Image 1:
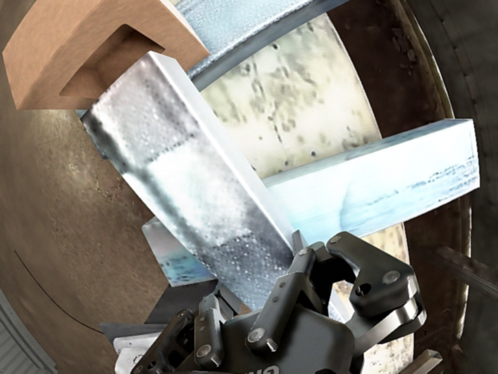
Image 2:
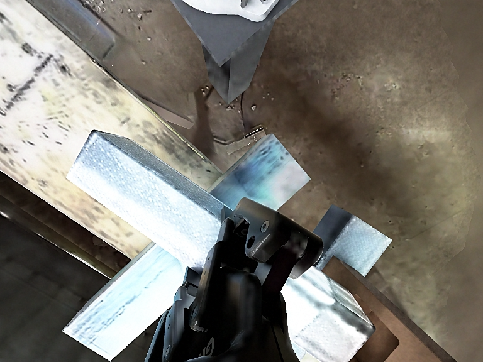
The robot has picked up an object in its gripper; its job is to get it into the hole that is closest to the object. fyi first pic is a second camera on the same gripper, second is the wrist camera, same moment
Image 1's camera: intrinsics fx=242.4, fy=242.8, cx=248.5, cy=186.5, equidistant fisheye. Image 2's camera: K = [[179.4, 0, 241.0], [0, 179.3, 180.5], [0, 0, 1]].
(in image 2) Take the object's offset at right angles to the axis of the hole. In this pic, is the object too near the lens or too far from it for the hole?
Too far
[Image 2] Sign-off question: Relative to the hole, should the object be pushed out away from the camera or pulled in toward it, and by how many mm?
In toward the camera, 4 mm
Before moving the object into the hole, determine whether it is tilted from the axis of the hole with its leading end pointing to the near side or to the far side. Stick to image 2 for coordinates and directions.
near side
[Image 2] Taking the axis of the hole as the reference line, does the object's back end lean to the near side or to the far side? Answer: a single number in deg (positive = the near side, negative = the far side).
-11.1
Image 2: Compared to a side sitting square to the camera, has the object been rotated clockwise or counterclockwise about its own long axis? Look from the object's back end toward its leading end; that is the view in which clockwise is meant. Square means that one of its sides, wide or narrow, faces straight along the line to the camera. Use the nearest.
clockwise
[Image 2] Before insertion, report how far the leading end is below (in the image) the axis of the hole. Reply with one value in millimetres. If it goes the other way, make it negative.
0
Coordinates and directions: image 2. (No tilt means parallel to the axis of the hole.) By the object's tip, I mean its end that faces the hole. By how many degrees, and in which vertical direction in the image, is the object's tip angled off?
6.3° down
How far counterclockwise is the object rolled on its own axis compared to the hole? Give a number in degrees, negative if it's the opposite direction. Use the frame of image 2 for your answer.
-0.8
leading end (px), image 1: (130, 84)
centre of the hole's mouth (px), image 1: (114, 68)
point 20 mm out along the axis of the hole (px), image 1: (128, 93)
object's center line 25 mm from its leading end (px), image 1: (154, 117)
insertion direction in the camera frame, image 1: [-0.54, -0.83, -0.15]
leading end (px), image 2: (342, 326)
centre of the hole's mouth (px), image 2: (357, 335)
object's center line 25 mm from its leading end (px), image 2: (320, 311)
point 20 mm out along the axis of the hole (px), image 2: (342, 327)
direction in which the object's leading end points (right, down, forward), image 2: [0.82, 0.57, -0.04]
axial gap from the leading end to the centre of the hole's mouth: 14 mm
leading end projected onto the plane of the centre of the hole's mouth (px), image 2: (353, 332)
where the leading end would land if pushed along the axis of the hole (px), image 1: (120, 67)
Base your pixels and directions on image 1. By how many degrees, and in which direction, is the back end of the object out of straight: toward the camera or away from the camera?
11.7°, away from the camera
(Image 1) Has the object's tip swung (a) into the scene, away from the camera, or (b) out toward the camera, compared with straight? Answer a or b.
b
